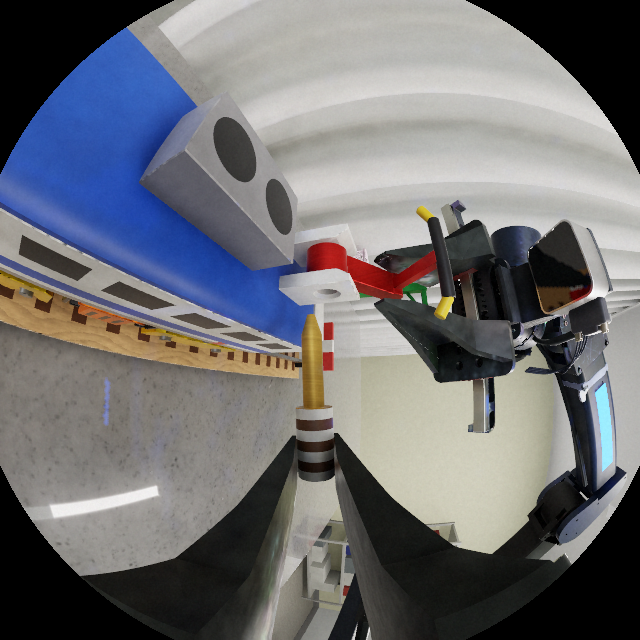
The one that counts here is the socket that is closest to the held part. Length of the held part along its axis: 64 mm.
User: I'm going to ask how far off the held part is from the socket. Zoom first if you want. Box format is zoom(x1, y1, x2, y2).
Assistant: zoom(240, 260, 390, 410)
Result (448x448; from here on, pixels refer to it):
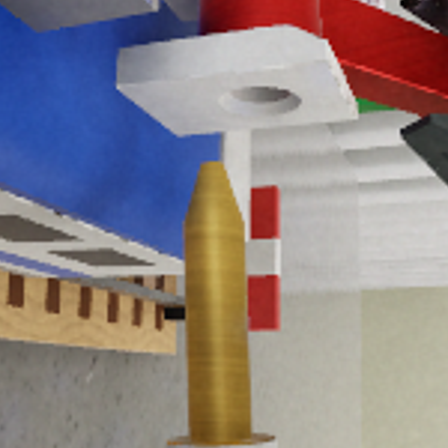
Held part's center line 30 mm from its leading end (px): [219, 395]
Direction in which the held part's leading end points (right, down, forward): [-0.04, -0.97, 0.25]
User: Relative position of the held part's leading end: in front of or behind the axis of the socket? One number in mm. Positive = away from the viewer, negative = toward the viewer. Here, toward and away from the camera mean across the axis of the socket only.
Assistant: -2.9
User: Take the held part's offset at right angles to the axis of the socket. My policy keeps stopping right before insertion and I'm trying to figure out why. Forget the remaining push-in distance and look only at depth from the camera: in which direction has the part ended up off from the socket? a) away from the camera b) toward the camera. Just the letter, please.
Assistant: b
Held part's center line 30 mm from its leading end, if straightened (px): [203, 395]
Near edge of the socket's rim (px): [262, 87]
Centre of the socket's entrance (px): [260, 101]
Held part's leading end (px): [212, 164]
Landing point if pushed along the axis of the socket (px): [215, 91]
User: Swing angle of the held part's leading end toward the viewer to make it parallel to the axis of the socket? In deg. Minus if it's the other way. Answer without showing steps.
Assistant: 0
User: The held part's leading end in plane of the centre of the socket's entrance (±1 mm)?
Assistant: No
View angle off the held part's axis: 75°
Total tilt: 4°
